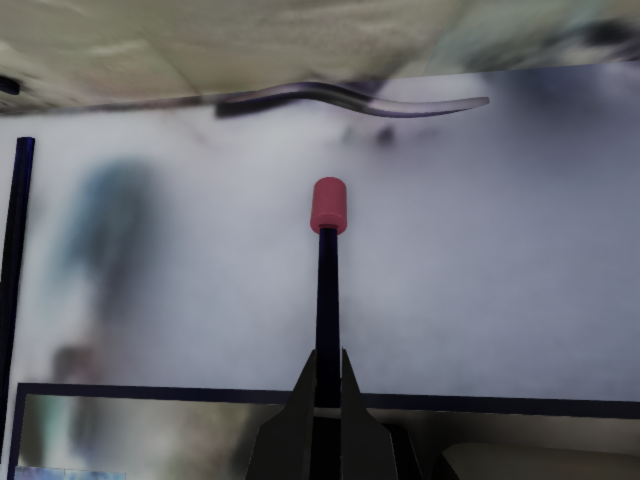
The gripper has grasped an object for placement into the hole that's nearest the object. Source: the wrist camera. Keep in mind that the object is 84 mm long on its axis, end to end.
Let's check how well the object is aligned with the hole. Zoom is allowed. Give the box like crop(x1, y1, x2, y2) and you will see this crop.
crop(280, 190, 390, 300)
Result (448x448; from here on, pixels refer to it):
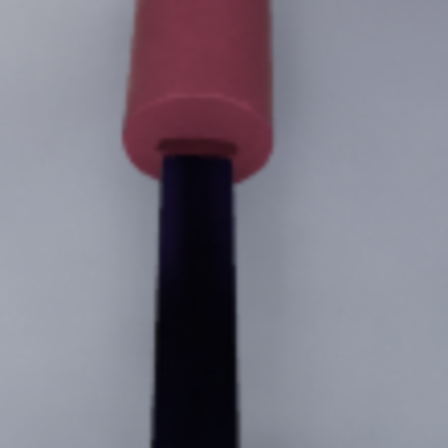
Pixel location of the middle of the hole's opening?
(197, 145)
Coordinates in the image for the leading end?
(197, 158)
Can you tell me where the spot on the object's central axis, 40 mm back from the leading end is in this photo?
(197, 423)
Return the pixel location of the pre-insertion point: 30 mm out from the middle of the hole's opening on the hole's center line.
(190, 325)
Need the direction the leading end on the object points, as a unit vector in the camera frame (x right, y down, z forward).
[0.02, -0.81, 0.58]
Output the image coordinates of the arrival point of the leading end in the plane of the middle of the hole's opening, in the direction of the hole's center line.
(198, 133)
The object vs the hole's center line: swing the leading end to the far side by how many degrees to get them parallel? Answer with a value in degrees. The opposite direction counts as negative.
-1
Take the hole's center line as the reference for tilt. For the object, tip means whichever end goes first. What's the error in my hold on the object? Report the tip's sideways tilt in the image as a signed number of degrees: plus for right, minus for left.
-2°
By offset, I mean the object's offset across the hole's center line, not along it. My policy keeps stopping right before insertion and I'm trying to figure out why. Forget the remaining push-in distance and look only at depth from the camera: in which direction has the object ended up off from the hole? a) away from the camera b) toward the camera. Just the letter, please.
b
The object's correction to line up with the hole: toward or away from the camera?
Away
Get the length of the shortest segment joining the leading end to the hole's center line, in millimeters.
2.8 mm
